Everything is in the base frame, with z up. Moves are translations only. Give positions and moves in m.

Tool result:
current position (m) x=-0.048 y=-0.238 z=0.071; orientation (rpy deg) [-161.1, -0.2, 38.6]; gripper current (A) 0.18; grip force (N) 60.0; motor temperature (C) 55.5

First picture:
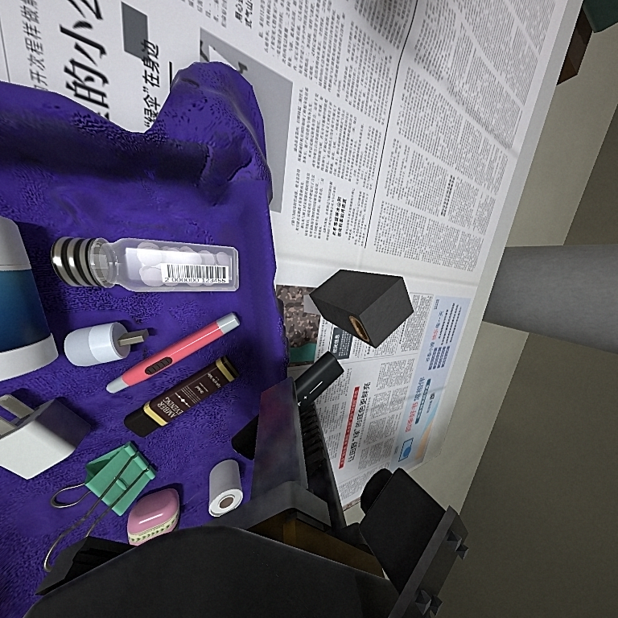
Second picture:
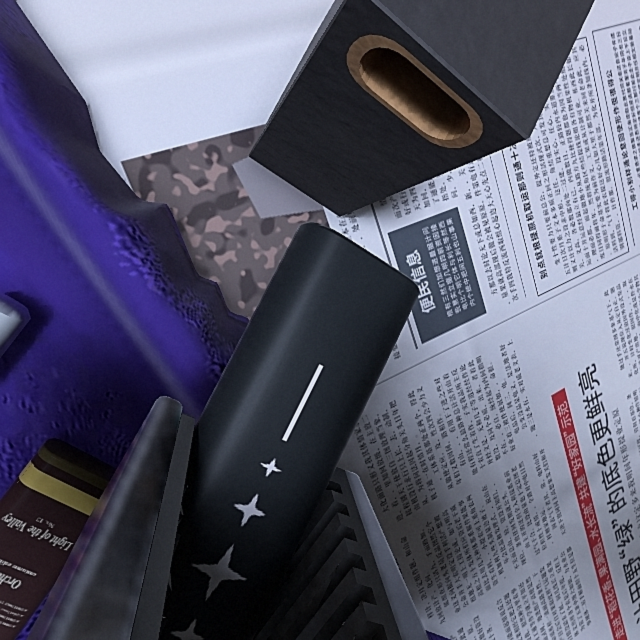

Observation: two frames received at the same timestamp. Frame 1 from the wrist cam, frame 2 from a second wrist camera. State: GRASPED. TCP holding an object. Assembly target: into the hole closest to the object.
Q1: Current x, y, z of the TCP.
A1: x=-0.048 y=-0.238 z=0.071
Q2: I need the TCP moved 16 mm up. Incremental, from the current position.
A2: x=0.000 y=0.000 z=0.016
